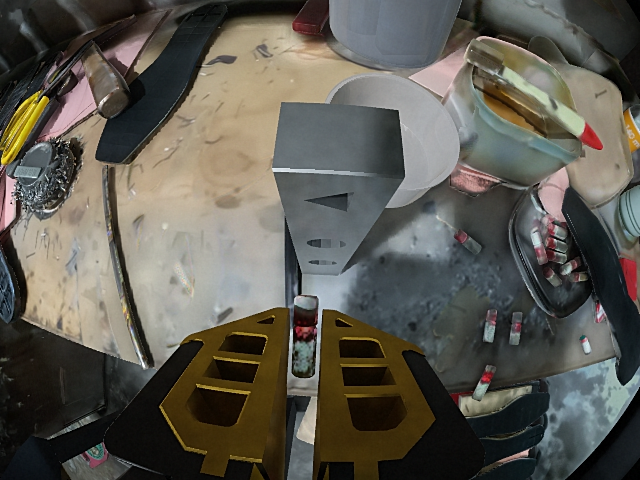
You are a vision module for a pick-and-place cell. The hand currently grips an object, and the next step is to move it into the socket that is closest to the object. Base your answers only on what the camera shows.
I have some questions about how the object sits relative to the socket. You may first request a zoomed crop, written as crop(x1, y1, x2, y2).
crop(210, 200, 410, 400)
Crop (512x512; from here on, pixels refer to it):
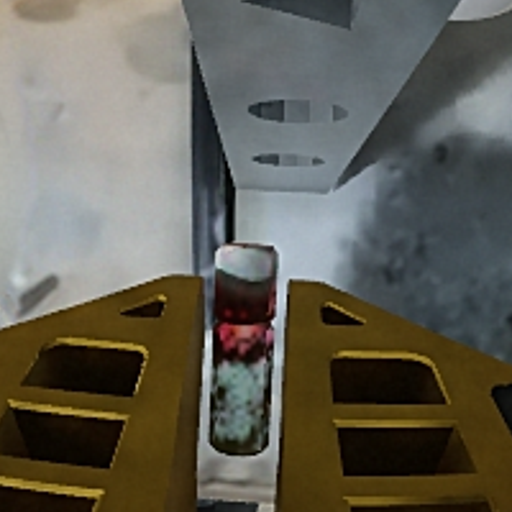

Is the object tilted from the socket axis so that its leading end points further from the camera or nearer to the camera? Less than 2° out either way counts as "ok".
Nearer

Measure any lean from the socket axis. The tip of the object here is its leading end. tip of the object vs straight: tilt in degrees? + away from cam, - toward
-7°
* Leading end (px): x=248, y=245
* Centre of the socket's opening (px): x=298, y=112
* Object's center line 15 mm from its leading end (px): x=242, y=355
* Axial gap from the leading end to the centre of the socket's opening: 18.8 mm
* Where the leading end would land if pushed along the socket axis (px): x=255, y=106
